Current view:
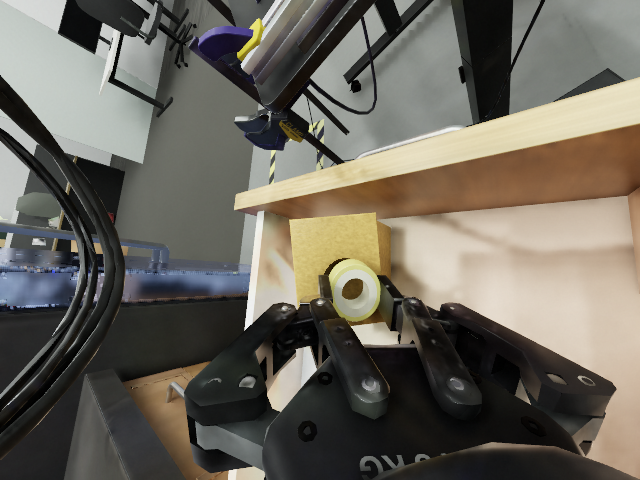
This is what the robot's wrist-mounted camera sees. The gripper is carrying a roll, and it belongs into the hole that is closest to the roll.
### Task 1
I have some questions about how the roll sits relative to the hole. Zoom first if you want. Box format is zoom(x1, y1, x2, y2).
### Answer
zoom(300, 230, 400, 330)
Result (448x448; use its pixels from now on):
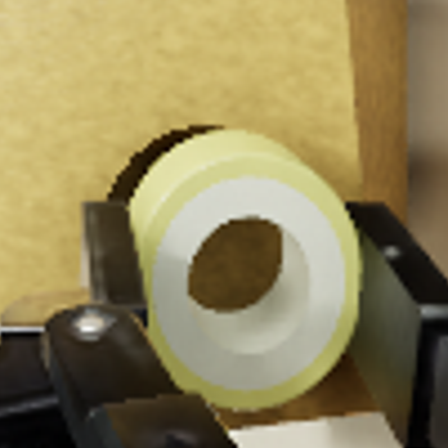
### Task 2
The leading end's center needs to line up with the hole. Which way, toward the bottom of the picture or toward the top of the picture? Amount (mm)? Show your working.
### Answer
Leading end at (227, 250), hole at (207, 253)
Gap along the axis ≈ 5.0 mm
Pushed straight in, it lands at (221, 244)
Its miss has a component of 9.4 px toward the top of the picture
Scale that way ≈ 5.84 px/mm
Offset = 9.4 / 5.84 = 1.6 mm
=> Down, 1.6 mm
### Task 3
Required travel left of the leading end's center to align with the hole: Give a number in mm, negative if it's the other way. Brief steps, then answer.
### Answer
Leading end at (227, 250), hole at (207, 253)
Gap along the axis ≈ 5.0 mm
Pushed straight in, it lands at (221, 244)
Its miss has a component of 14.1 px right
Scale that way ≈ 5.78 px/mm
Offset = 14.1 / 5.78 = 2.4 mm
=> 2.4
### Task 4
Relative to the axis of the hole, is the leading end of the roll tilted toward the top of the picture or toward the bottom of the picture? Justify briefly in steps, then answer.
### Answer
Leading end at (227, 250)
10 mm back along its center line: (239, 272)
If it were straight, that would be at (241, 263)
The difference has a component of 9.2 px toward the bottom of the picture
At about 6.38 px/mm, that's 9.2 / 6.38 = 1.4 mm
Its rear end leans asin(1.4 / 10) = 8° that way, so its leading end points toward the top of the picture
=> Up
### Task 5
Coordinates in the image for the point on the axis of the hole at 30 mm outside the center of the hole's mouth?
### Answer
(247, 298)
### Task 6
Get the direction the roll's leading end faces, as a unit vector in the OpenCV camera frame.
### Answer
[-0.06, -0.15, 0.99]
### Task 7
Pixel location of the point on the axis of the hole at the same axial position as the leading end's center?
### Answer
(213, 260)
